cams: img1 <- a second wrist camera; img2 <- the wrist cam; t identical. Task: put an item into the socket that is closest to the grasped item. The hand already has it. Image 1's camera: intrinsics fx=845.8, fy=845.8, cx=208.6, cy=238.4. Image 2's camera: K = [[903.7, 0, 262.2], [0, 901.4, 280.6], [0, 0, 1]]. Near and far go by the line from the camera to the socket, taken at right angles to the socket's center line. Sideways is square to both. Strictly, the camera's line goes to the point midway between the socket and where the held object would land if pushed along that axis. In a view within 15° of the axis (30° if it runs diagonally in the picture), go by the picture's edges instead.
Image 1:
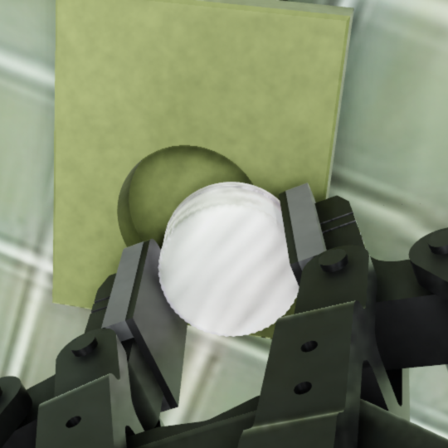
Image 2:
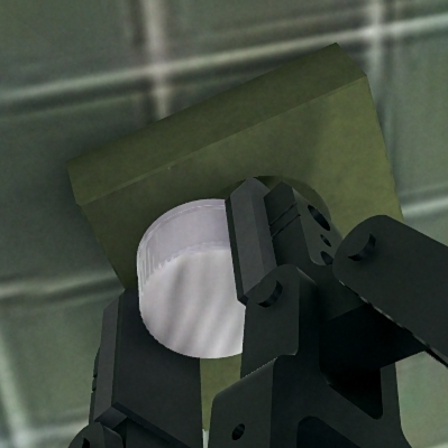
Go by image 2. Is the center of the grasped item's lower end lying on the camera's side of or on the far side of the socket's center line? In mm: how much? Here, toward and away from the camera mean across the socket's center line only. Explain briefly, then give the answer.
Image 2: leading end at (209, 258), socket at (257, 244)
Image 1: leading end at (231, 246), socket at (189, 218)
Let g be the gap along the axis, d the offset away from image 2's camera, and s the offset to the right in image 2
s ≈ -10.9 mm
In image 2 it looks -2.2 mm out along the axis: 0.62 g + 0.79 d + 0.03 s = -2.2
In image 1 it looks -0.4 mm out along the axis: 0.39 g - 0.8 d + 0.46 s = -0.4
Solving: g = 2.7 mm, d = -4.5 mm
=> camera's side, 4.5 mm
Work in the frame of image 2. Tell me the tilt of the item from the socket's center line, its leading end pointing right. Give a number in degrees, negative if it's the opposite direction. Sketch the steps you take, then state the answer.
Leading end at (209, 258)
10 mm back along its center line: (213, 287)
If it were straight, that would be at (220, 285)
The difference has a component of 7.3 px left
At about 4.78 px/mm, that's 7.3 / 4.78 = 1.5 mm
Its tail end leans asin(1.5 / 10) = 9° that way, so its leading end points right
=> 9
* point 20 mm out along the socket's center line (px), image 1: (168, 248)
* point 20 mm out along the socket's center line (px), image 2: (285, 297)
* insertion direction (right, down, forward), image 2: [-0.29, -0.58, 0.76]
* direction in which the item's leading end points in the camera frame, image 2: [-0.14, -0.63, 0.77]
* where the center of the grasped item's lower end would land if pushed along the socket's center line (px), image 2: (206, 251)
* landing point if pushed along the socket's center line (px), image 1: (233, 241)
